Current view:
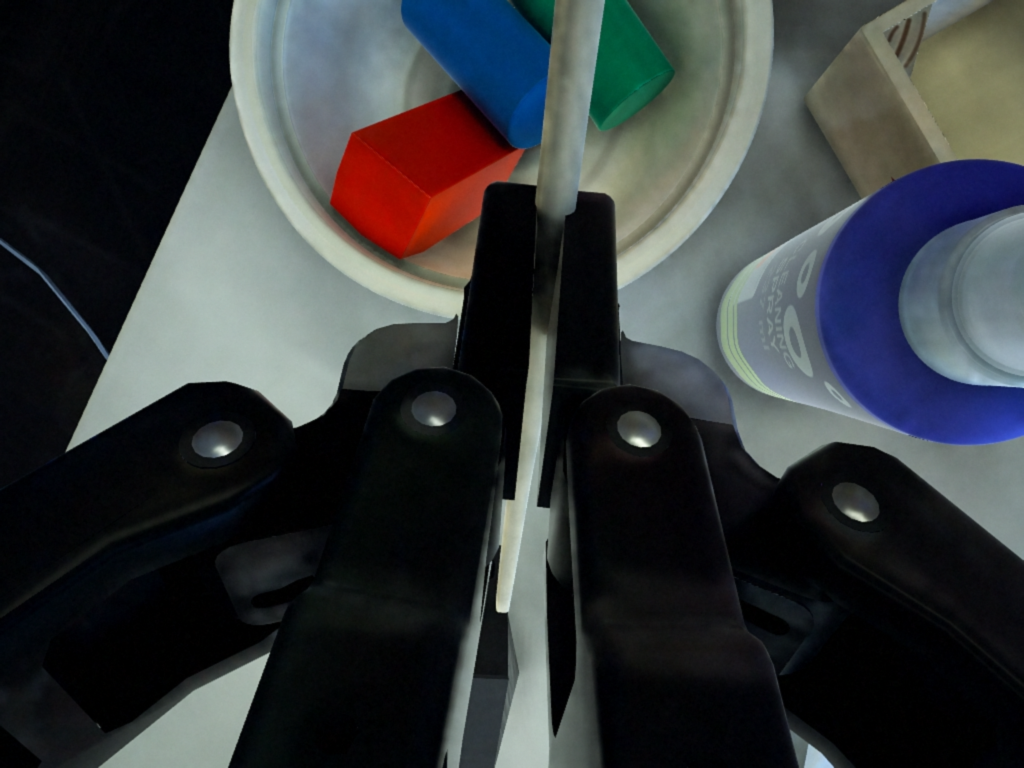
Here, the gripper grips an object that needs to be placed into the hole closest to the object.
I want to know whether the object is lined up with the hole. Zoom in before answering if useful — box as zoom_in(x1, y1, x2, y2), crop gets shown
zoom_in(340, 490, 600, 750)
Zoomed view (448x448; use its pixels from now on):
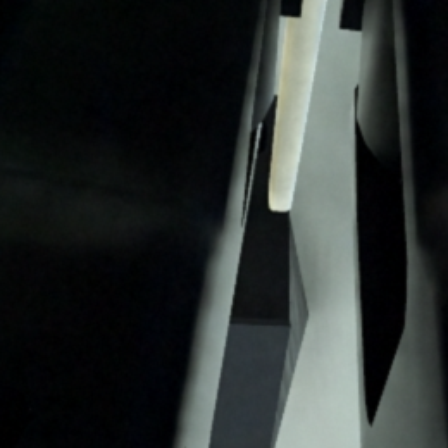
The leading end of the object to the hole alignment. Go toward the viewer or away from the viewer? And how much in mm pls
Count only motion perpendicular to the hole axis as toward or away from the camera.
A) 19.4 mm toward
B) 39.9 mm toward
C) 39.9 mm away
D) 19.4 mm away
D
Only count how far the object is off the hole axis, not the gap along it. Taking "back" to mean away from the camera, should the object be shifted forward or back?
back
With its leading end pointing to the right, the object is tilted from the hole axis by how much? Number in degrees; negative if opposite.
1
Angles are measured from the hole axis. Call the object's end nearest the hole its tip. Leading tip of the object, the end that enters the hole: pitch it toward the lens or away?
Toward the lens
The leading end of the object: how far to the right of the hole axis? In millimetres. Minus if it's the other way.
5.6
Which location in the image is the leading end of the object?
(280, 193)
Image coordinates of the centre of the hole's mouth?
(250, 135)
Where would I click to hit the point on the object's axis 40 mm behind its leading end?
(297, 55)
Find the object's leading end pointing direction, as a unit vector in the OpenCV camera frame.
[-0.06, 0.63, 0.78]
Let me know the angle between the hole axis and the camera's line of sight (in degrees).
40°
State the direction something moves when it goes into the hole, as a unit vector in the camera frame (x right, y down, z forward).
[-0.10, 0.79, 0.60]
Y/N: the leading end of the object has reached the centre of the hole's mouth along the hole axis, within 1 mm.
no
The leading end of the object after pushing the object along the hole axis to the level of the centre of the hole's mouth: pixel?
(273, 243)
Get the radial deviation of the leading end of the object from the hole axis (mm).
20.2 mm
